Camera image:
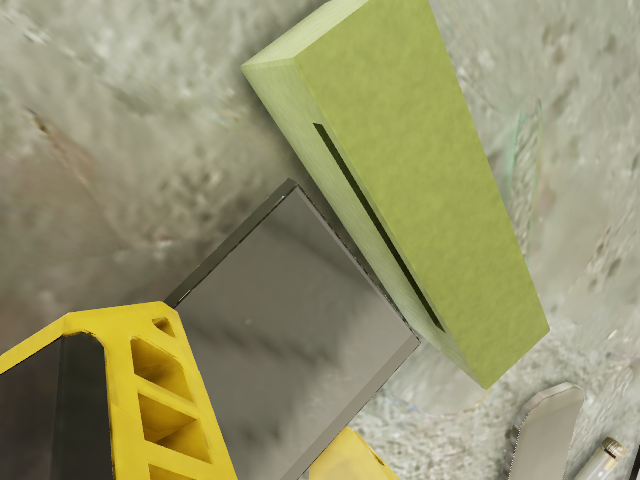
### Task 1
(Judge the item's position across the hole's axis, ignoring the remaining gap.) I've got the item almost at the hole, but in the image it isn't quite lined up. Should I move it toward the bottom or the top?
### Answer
top
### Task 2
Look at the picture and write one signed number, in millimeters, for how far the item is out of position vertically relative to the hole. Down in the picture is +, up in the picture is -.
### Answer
+2.9 mm
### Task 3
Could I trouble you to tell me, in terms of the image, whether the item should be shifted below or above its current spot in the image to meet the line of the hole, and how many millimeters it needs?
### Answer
Above, 2.9 mm
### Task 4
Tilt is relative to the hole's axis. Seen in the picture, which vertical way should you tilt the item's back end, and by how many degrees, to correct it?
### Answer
Up, 6°
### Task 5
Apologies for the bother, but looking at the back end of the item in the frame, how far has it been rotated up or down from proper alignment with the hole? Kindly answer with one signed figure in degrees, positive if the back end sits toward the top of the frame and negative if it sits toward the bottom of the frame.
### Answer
-6°
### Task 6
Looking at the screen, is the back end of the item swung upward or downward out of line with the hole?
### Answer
downward
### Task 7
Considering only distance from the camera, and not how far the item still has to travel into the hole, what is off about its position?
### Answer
It is too far from the camera
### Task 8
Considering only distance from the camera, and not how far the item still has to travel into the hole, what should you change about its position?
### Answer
Move it closer to the camera
